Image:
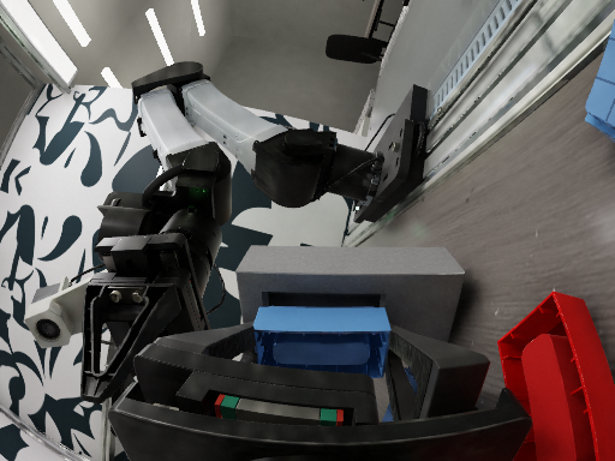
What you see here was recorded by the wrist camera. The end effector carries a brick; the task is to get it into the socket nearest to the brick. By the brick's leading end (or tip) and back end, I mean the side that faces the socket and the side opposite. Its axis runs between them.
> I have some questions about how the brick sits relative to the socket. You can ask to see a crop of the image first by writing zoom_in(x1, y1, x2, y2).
zoom_in(220, 210, 420, 410)
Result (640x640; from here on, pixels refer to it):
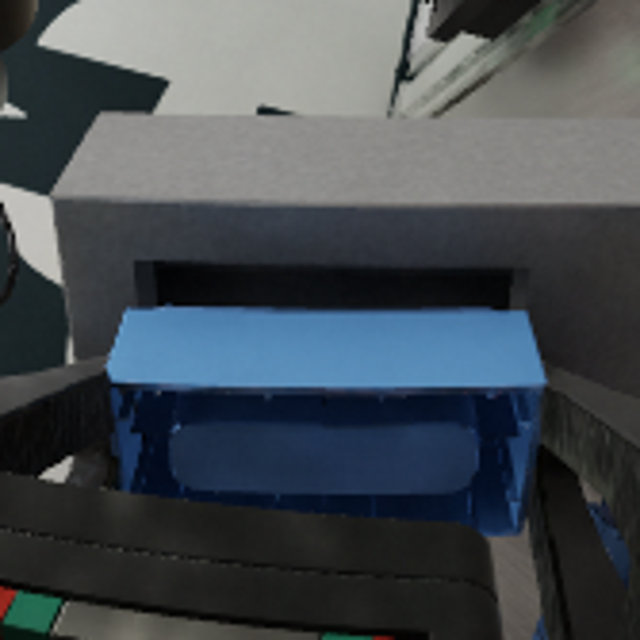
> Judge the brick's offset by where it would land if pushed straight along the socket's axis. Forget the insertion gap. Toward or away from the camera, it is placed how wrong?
Too far away from the camera
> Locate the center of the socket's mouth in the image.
(330, 348)
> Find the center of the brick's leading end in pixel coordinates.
(326, 371)
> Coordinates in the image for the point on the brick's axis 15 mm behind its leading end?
(324, 428)
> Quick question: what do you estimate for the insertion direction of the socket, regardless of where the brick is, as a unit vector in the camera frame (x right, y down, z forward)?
[0.07, -0.35, 0.94]
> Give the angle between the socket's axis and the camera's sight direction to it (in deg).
37°
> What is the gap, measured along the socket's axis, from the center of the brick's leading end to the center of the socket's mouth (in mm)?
3.6 mm
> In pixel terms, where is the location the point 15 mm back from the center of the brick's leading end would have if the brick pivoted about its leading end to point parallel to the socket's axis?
(322, 429)
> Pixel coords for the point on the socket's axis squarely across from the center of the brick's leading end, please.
(329, 361)
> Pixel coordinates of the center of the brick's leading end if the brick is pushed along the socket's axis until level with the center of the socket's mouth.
(327, 358)
